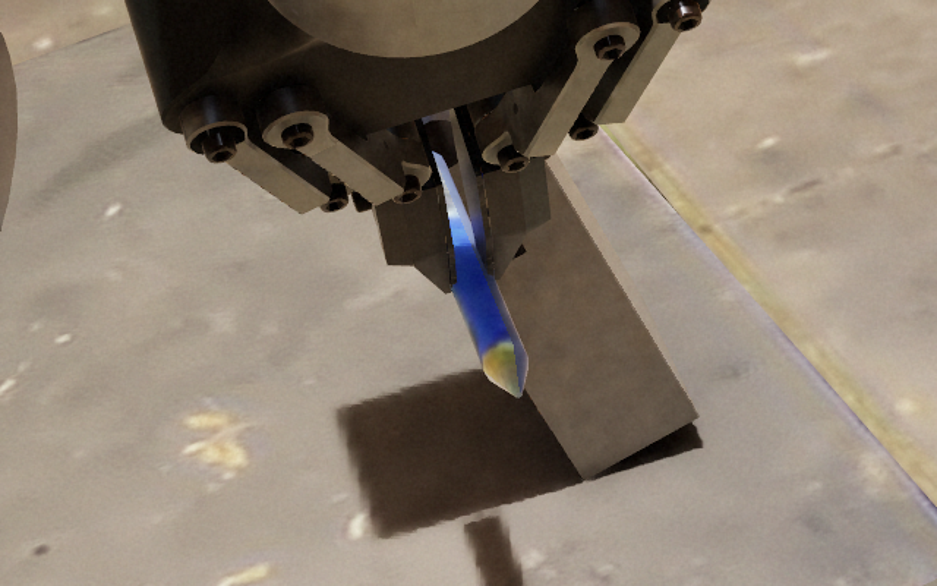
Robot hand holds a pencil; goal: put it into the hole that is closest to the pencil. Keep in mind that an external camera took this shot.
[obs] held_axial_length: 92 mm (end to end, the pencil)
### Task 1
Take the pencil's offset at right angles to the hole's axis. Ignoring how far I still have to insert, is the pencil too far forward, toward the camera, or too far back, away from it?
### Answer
It's too far back.
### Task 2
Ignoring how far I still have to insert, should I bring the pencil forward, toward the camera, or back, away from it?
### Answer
I should bring it forward.
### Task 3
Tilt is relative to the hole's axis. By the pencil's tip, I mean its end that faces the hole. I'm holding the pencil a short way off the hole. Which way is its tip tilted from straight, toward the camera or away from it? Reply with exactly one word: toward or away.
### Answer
away
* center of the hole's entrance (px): [436, 146]
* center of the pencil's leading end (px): [425, 169]
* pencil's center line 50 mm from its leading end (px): [473, 286]
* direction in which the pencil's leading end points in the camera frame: [-0.19, -0.47, 0.86]
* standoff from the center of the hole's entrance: 2 mm
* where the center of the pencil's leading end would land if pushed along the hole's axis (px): [423, 164]
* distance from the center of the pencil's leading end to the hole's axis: 5 mm
